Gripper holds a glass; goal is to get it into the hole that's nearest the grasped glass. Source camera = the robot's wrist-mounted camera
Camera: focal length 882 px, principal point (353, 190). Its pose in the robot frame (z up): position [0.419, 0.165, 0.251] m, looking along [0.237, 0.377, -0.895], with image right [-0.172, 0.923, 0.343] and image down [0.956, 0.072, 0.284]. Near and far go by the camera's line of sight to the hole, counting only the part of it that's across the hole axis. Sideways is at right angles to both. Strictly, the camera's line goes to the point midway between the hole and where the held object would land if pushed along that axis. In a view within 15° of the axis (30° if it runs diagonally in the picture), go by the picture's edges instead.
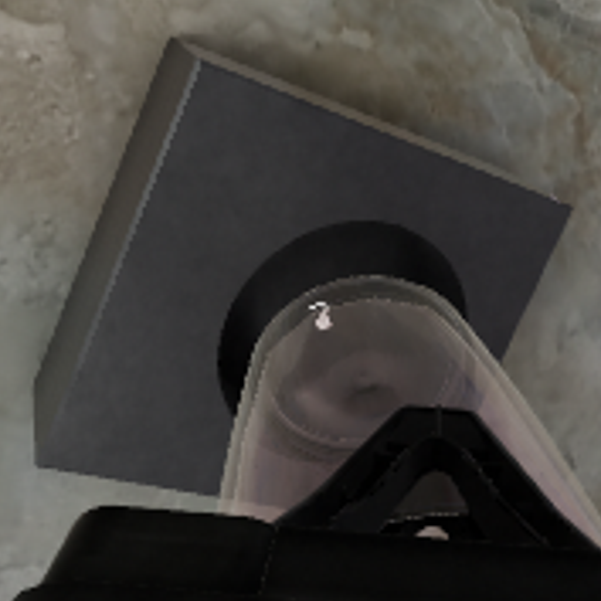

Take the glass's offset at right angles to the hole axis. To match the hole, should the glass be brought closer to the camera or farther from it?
Closer
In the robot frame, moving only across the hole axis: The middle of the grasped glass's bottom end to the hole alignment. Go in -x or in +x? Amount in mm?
-x, 3.3 mm
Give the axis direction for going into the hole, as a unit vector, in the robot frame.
[0.00, 0.00, -1.00]
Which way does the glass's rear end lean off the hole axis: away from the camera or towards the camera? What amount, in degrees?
away, 0.3°
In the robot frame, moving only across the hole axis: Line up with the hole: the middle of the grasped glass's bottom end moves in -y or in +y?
-y
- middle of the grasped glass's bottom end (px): (362, 369)
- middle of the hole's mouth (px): (348, 345)
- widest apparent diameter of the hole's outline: 266 px
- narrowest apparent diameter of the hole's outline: 222 px
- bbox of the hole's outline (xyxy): [218, 220, 467, 462]
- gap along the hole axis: 7.6 mm
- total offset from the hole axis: 3.8 mm
